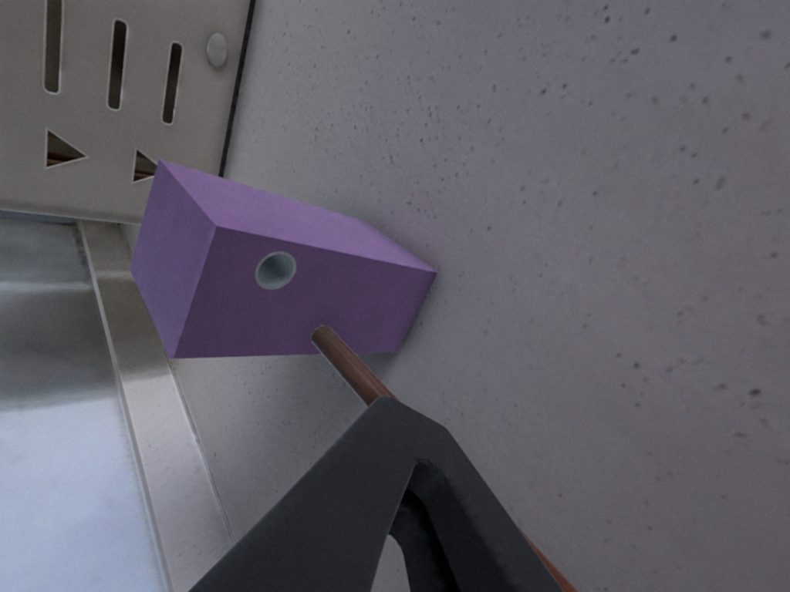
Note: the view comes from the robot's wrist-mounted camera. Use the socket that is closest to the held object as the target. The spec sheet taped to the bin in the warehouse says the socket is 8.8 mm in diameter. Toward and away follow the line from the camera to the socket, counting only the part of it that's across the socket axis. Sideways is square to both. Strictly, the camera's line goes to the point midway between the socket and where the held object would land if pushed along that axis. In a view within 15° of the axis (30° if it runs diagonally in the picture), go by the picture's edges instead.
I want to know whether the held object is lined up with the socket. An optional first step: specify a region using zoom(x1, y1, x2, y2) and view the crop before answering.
zoom(230, 220, 410, 400)
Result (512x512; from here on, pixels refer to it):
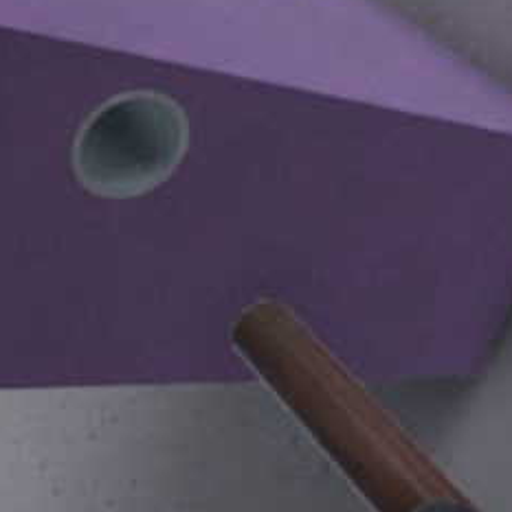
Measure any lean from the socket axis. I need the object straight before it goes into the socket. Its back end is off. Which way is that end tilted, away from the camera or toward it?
Away from the camera.
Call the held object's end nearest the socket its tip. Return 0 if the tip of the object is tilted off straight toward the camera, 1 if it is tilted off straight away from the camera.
0
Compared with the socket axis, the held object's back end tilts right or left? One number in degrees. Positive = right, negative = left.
0.1
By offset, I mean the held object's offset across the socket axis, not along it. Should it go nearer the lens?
Yes
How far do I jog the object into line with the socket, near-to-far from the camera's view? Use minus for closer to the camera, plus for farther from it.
-2 mm
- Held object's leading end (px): [252, 318]
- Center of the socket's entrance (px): [132, 145]
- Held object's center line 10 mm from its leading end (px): [337, 412]
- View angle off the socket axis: 38.3 degrees
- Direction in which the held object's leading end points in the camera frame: [-0.67, -0.63, 0.40]
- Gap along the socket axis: 21 mm
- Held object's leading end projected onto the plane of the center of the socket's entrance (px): [127, 176]
